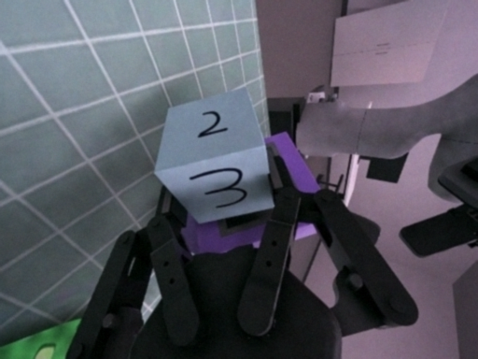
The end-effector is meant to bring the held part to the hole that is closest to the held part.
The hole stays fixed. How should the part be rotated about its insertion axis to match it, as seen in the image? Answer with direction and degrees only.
counterclockwise 7 degrees
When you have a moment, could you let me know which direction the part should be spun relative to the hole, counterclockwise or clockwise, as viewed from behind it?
Counterclockwise
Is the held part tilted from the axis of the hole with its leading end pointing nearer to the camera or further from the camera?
nearer
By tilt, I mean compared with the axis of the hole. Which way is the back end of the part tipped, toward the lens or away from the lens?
Away from the lens
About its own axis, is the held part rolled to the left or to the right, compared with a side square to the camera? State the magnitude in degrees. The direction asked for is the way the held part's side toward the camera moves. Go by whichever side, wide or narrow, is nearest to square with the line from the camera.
left, 12 degrees
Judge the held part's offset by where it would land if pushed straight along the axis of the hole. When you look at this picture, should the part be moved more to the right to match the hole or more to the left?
right
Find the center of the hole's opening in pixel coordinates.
(250, 183)
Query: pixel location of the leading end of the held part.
(231, 183)
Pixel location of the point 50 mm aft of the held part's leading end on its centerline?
(215, 143)
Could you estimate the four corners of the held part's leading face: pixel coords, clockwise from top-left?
(199, 164), (258, 150), (274, 208), (198, 224)
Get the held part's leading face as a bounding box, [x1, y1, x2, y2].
[198, 150, 274, 224]
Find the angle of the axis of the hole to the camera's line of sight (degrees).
32 degrees
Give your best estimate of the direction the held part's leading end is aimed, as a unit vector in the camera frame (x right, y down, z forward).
[0.21, 0.60, 0.77]
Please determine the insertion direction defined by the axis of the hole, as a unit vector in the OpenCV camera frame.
[0.18, 0.53, 0.83]
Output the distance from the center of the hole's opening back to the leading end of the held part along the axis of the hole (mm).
6.4 mm
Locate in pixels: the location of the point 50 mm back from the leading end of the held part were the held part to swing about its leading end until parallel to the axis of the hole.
(217, 148)
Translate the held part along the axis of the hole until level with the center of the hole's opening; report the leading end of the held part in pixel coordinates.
(233, 186)
